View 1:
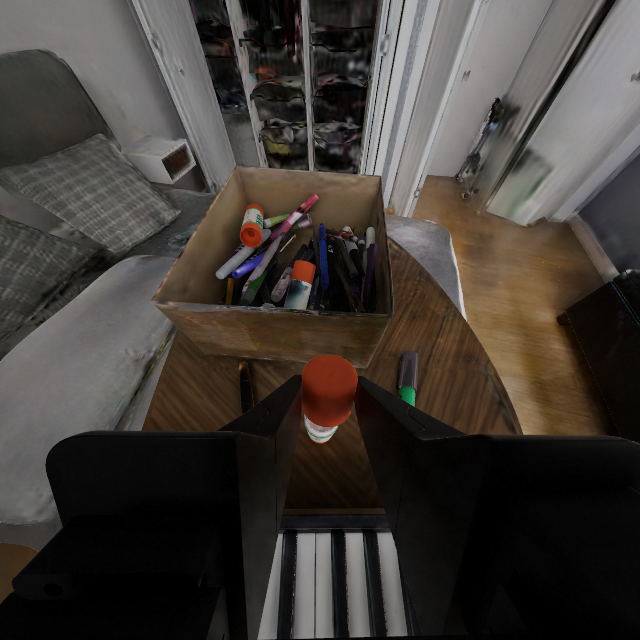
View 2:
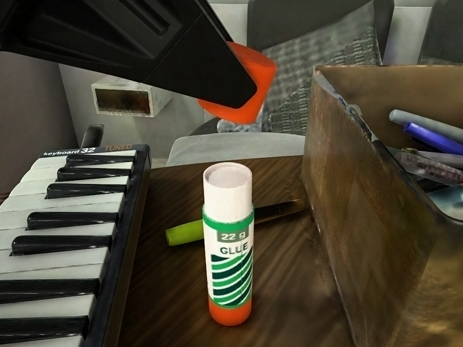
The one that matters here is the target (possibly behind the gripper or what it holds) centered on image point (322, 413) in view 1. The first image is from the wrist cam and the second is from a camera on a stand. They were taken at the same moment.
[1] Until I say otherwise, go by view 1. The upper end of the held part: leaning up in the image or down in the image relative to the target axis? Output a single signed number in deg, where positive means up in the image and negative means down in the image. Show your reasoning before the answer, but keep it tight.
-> Bottom at (326, 402)
20 mm back along its center line: (329, 378)
If it were straight, that would be at (328, 393)
The difference has a component of 16.0 px up in the image
At about 2.24 px/mm, that's 16.0 / 2.24 = 7.1 mm
Its upper end leans asin(7.1 / 20) = 21° that way, so its bottom points down in the image
Answer: 21
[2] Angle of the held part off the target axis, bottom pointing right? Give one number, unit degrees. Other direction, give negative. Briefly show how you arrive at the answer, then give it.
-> Bottom at (326, 402)
20 mm back along its center line: (329, 378)
If it were straight, that would be at (328, 393)
The difference has a component of 1.3 px right
At about 2.22 px/mm, that's 1.3 / 2.22 = 0.6 mm
Its upper end leans asin(0.6 / 20) = 2° that way, so its bottom points left
Answer: -2
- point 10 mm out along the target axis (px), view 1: (322, 410)
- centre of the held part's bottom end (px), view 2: (226, 108)
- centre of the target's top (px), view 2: (227, 174)
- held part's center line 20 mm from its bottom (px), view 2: (244, 61)
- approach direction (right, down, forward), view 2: [0.01, 0.85, 0.53]
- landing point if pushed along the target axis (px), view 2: (228, 176)
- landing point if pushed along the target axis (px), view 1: (325, 413)
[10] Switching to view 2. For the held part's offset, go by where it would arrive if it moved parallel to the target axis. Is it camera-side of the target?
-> Yes.
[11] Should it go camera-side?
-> No.
